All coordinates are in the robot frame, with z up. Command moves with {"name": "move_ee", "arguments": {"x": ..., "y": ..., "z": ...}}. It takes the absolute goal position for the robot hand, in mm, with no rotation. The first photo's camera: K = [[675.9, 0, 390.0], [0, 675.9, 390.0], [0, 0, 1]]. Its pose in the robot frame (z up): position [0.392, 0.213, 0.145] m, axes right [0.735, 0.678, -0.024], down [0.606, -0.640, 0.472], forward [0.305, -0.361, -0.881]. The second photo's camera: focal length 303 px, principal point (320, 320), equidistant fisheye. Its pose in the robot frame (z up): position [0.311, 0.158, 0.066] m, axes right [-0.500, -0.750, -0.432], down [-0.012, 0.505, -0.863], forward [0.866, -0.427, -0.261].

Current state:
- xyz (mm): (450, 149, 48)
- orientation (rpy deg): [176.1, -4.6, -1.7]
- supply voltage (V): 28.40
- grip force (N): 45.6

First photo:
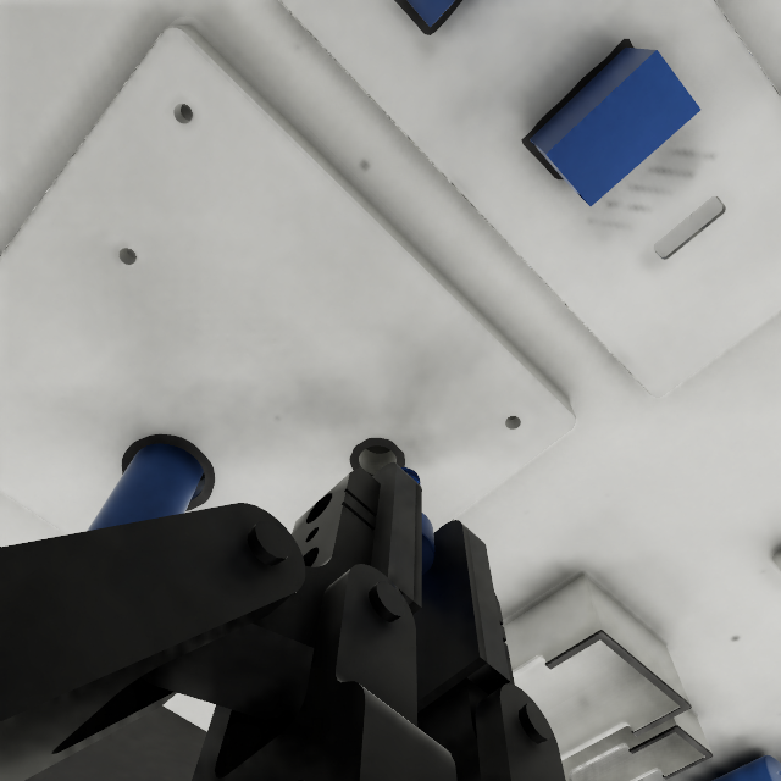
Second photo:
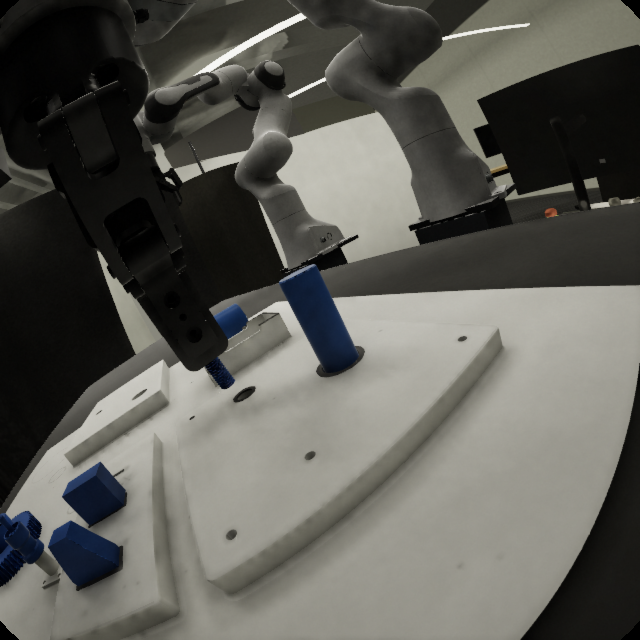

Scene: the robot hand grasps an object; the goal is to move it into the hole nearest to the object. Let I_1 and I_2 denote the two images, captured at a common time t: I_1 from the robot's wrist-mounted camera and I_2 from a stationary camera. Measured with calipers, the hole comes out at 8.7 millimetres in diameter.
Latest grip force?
45.6 N
